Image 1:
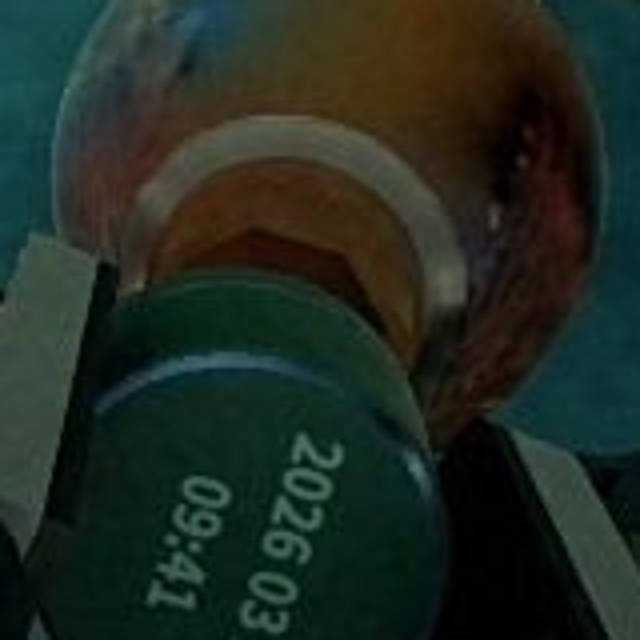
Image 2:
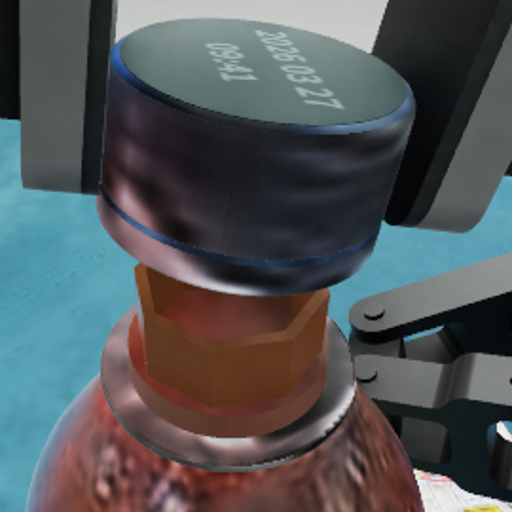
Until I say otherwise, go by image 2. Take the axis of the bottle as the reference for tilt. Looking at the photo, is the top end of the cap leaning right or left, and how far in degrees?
Right, 7°

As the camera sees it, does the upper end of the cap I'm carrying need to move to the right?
No

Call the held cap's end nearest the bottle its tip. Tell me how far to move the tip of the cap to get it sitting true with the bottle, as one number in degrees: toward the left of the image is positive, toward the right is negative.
-7°

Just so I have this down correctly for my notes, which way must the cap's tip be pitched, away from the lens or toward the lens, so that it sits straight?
Away

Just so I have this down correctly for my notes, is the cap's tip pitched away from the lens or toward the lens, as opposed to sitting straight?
Toward

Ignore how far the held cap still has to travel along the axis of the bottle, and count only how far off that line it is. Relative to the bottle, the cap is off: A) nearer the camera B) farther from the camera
A
